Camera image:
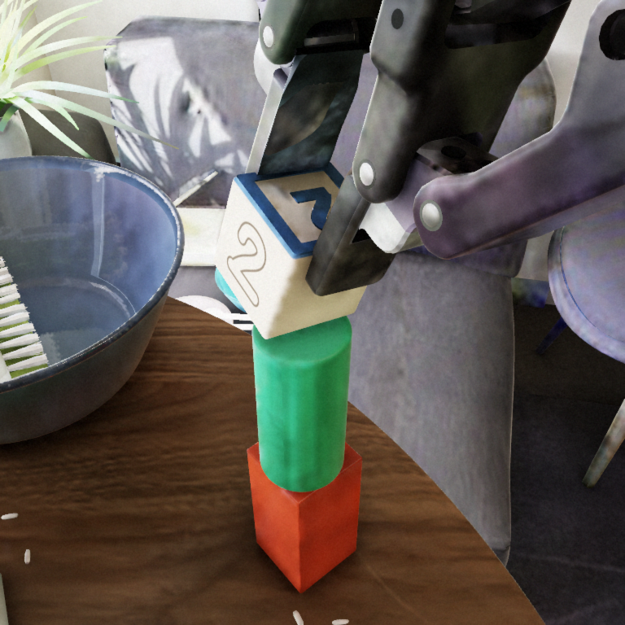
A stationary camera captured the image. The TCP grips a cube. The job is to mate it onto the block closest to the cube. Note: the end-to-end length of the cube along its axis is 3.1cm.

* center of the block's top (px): x=301, y=327
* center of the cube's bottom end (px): x=283, y=288
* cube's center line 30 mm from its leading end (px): x=312, y=207
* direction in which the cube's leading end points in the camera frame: [-0.27, 0.66, 0.70]
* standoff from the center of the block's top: 8.8 mm
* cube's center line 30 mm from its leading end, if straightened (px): x=279, y=197
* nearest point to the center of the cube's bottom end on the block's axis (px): x=301, y=303
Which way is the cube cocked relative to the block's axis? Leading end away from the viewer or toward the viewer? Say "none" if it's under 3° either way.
away
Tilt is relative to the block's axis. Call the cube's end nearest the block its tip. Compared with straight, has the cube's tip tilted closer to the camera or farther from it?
Farther from the camera.
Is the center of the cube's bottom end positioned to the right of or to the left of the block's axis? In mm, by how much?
left, 4.8 mm
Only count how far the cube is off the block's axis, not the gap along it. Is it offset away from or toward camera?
Away
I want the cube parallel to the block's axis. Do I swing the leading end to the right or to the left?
right
